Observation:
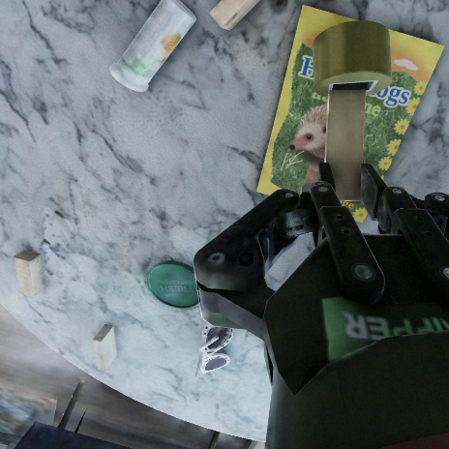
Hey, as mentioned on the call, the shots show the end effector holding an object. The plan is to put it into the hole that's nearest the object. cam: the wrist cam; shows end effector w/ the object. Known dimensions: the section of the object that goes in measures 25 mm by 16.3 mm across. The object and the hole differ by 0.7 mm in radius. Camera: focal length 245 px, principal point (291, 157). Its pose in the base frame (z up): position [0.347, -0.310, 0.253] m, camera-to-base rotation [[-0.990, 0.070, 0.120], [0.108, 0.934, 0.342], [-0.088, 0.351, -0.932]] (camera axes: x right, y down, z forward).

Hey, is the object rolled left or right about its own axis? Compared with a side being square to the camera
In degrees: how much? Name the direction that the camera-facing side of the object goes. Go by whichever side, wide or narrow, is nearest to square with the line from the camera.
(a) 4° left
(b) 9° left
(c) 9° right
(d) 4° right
c
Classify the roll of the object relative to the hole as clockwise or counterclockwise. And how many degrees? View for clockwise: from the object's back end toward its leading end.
3° clockwise
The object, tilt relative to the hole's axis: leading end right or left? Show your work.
Leading end at (345, 92)
50 mm back along its center line: (344, 162)
If it were straight, that would be at (348, 162)
The difference has a component of 3.9 px left
At about 1.45 px/mm, that's 3.9 / 1.45 = 2.7 mm
Its back end leans asin(2.7 / 50) = 3° that way, so its leading end points right
=> right
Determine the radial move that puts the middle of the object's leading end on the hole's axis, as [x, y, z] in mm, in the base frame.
[-3.2, -2.7, 6.5]
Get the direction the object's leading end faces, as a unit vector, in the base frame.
[-0.09, -0.91, -0.40]
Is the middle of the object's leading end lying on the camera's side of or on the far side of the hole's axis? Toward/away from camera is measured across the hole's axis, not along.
far side
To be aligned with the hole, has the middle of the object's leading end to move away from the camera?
no
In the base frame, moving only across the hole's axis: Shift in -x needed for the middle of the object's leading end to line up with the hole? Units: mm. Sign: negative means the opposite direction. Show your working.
Move right ≈ 4.0 mm, along [-0.99, -0.01, 0.12]
Move away from the camera ≈ -6.6 mm, along [-0.12, 0.41, -0.91]
x: 4.0 × -0.99 + -6.6 × -0.12 = -3.2 mm
=> 3.2
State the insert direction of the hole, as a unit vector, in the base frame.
[-0.04, -0.91, -0.41]
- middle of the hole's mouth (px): (351, 87)
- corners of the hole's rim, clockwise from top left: (332, 83), (374, 81), (368, 90), (331, 92)
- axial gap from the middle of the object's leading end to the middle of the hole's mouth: 1.4 mm
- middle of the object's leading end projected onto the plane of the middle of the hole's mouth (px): (345, 90)
